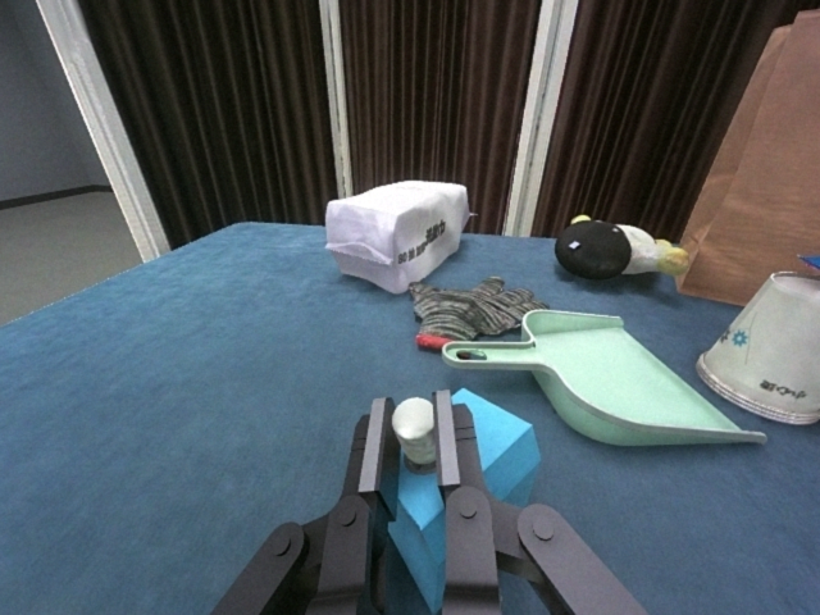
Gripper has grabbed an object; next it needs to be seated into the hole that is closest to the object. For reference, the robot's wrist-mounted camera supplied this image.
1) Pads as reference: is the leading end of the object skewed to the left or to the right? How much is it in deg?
0 degrees

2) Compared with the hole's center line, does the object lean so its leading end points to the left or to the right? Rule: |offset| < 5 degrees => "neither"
neither

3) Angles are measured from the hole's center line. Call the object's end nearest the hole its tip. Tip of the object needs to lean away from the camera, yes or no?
No

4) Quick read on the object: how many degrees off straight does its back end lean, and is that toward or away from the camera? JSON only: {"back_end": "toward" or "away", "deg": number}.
{"back_end": "toward", "deg": 19}

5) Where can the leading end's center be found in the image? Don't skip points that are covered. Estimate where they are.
[424, 444]

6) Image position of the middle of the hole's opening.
[428, 452]

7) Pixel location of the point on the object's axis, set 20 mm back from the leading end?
[414, 418]

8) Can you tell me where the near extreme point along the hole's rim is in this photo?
[435, 468]

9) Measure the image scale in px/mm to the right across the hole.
2.4

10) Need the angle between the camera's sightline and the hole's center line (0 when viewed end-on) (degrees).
46 degrees

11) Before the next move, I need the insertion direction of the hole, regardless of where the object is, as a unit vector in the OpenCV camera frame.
[0.33, 0.88, 0.35]

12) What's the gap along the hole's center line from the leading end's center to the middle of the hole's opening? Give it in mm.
5.1 mm

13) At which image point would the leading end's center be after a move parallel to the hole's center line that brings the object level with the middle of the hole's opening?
[427, 452]
